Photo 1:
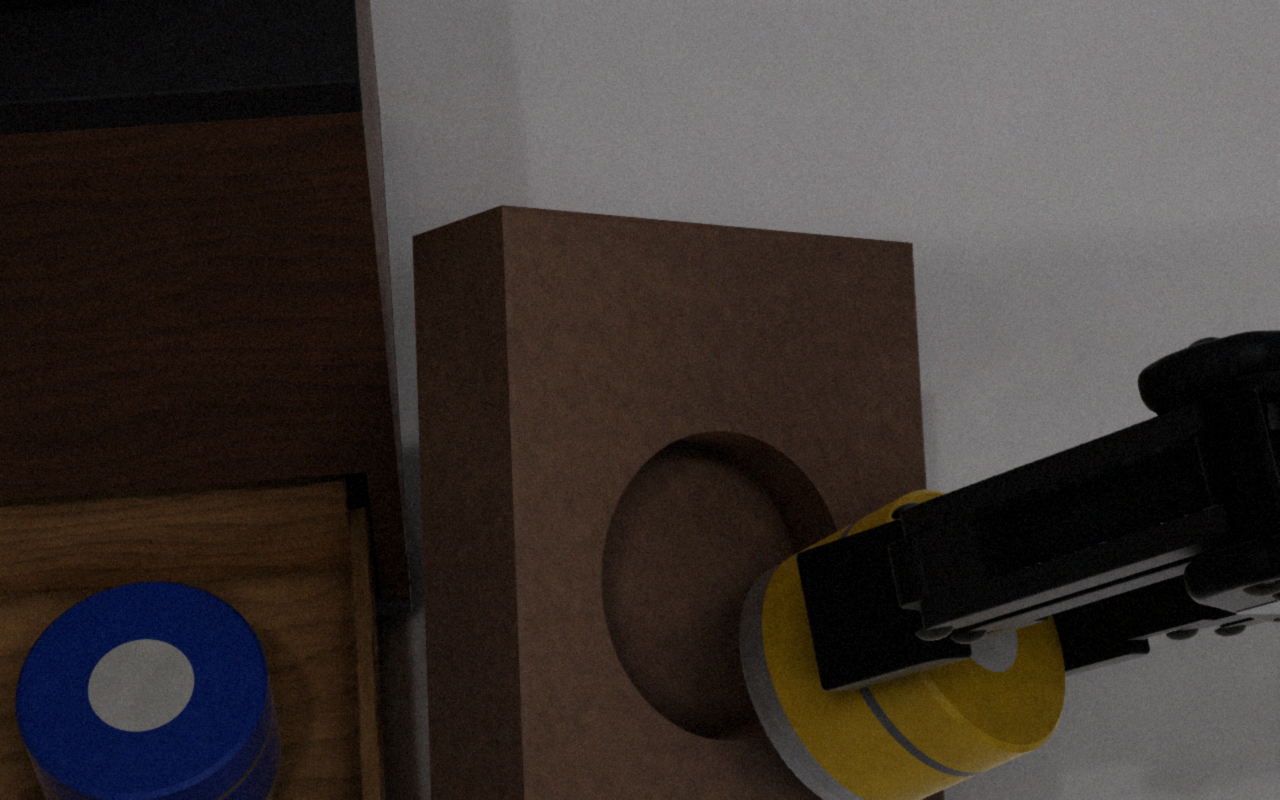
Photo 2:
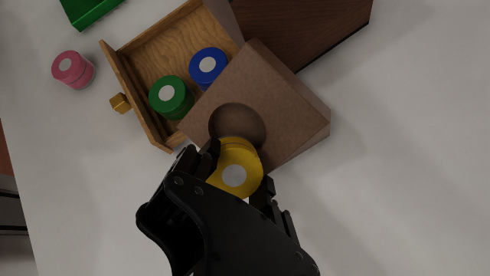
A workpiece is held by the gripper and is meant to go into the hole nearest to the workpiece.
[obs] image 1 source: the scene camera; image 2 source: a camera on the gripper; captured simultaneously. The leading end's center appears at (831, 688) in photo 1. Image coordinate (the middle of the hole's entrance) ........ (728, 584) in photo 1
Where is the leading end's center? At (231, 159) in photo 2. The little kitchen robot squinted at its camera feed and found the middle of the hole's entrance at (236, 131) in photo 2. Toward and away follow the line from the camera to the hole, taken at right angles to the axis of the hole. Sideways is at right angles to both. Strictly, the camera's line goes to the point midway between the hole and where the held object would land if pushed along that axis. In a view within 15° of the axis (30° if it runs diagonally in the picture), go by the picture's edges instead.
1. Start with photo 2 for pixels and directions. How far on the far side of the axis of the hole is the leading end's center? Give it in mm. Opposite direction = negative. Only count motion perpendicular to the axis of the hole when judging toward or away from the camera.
16.8

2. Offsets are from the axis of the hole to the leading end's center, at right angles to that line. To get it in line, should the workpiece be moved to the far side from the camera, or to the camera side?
To the camera side, 16.8 mm.

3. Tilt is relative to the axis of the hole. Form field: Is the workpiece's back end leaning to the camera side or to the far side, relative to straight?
The back end leans 18° to the camera side.

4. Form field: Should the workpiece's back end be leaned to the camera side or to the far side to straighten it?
The back end should be leaned 18° to the far side.

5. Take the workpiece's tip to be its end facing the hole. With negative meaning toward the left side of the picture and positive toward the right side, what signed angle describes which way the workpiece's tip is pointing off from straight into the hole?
-15°

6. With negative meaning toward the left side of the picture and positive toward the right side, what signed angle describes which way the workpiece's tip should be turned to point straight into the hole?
+15°
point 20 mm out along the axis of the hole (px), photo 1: (818, 576)
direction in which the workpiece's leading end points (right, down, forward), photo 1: [-0.69, 0.43, 0.58]
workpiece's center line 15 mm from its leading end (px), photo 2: (232, 167)
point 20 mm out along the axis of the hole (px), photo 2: (227, 143)
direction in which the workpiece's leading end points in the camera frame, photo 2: [-0.11, -0.33, 0.94]
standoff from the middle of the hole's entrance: 8.3 mm
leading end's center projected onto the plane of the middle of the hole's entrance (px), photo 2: (234, 153)
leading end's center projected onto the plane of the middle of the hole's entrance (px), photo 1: (794, 689)
